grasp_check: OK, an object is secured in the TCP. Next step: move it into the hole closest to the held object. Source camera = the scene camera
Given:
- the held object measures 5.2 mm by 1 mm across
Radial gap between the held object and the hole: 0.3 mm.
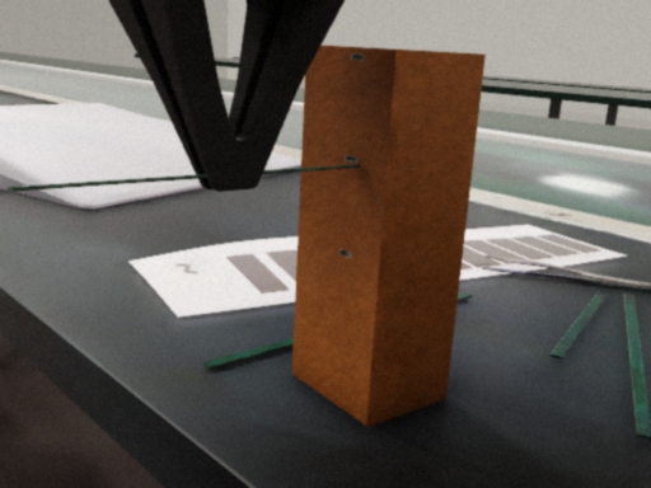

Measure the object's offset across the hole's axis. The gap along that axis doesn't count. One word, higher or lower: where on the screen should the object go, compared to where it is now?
higher

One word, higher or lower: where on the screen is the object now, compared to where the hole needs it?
lower

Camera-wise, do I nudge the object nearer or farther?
farther

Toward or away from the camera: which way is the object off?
Toward the camera
